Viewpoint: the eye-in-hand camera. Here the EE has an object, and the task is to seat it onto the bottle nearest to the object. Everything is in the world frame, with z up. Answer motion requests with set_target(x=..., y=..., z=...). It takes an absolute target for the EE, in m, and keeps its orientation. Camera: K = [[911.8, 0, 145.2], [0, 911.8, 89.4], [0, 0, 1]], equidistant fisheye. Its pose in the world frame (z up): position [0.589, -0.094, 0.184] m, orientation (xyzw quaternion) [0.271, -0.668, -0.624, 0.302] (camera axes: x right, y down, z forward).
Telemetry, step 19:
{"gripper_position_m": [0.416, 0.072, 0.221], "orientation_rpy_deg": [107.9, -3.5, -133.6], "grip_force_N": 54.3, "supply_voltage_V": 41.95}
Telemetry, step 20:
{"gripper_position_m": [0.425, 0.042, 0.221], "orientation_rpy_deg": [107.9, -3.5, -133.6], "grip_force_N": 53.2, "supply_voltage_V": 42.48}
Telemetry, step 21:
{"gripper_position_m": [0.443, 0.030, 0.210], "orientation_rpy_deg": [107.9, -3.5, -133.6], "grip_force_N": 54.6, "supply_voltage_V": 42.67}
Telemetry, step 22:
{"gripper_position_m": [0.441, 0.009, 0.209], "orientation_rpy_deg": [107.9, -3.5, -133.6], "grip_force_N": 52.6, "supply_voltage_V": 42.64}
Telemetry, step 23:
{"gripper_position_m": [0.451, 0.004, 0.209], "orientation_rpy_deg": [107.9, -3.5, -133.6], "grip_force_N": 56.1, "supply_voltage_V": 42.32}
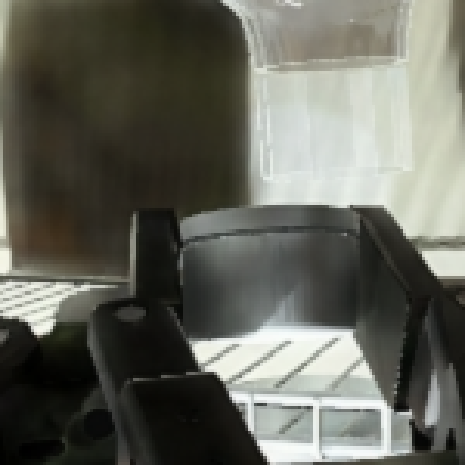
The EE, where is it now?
[0.451, 0.004, 0.209]

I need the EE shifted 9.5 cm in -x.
set_target(x=0.356, y=0.004, z=0.209)
